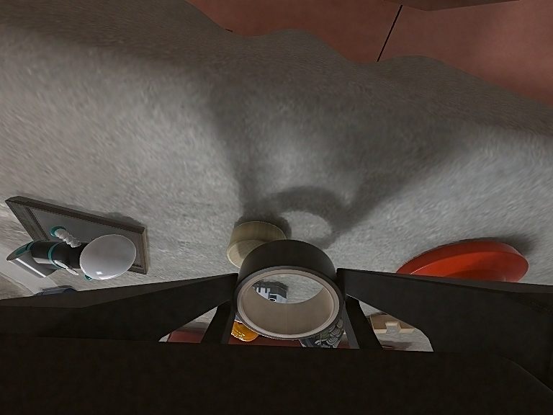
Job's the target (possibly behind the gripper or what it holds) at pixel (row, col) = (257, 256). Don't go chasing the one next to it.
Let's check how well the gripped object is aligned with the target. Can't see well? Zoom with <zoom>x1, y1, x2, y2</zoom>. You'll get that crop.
<zoom>190, 170, 420, 400</zoom>
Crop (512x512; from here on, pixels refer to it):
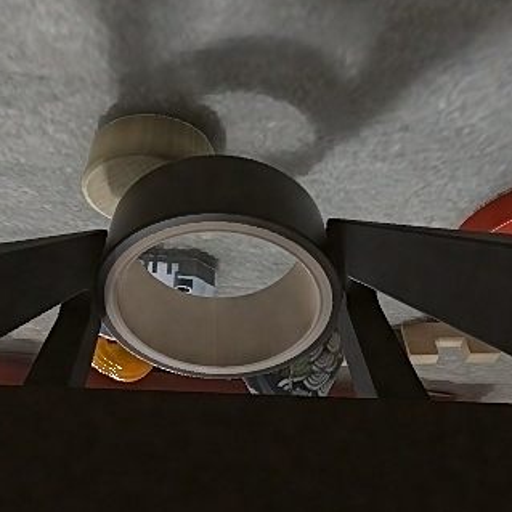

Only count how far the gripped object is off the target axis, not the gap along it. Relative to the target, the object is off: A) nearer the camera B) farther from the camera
B

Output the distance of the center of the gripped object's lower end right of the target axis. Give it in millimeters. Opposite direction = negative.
16.7

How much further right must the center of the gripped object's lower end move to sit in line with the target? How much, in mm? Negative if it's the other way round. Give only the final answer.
-16.7

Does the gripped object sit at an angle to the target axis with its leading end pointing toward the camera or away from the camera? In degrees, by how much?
away, 15°

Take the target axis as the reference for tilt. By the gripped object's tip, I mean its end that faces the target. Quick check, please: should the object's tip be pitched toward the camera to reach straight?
Yes
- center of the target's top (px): (148, 195)
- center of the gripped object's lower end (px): (216, 239)
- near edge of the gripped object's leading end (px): (226, 153)
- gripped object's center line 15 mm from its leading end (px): (216, 297)
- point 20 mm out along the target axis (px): (137, 279)
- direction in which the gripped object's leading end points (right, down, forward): [0.05, -0.45, 0.89]
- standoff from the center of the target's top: 8.4 mm
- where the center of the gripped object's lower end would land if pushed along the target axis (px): (216, 207)
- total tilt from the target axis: 15°
